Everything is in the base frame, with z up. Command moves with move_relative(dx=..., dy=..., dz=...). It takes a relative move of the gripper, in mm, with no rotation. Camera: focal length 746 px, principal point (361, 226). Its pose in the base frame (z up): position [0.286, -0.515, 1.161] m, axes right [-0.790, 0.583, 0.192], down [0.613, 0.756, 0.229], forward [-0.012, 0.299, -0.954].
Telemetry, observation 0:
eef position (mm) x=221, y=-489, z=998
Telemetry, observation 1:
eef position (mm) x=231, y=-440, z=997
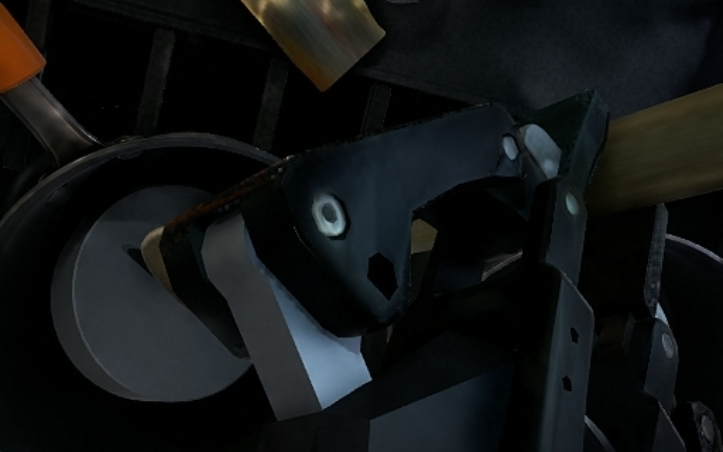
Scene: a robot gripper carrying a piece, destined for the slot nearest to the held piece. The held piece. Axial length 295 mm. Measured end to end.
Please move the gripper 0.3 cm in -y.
move_relative(dx=0, dy=-3, dz=0)

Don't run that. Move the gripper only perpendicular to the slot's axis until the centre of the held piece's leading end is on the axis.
move_relative(dx=-3, dy=3, dz=-2)

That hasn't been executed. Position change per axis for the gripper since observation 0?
x=10, y=49, z=-1
